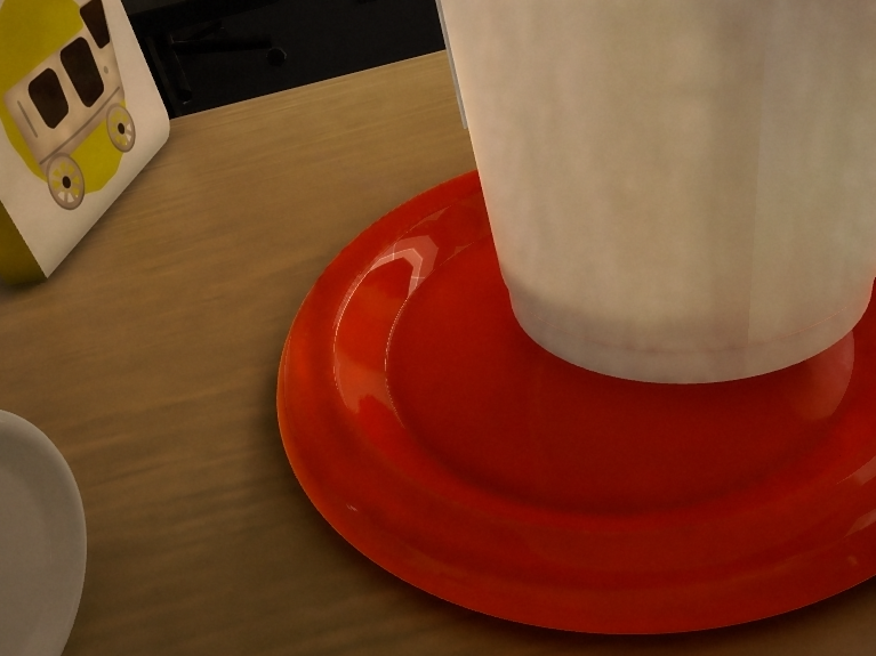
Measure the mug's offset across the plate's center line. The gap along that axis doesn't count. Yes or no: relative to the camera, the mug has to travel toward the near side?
No
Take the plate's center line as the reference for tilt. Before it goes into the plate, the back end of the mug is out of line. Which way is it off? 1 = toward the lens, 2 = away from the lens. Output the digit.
2
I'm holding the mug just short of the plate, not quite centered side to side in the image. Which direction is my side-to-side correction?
Leftward.
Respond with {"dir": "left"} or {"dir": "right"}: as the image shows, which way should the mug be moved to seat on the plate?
{"dir": "left"}
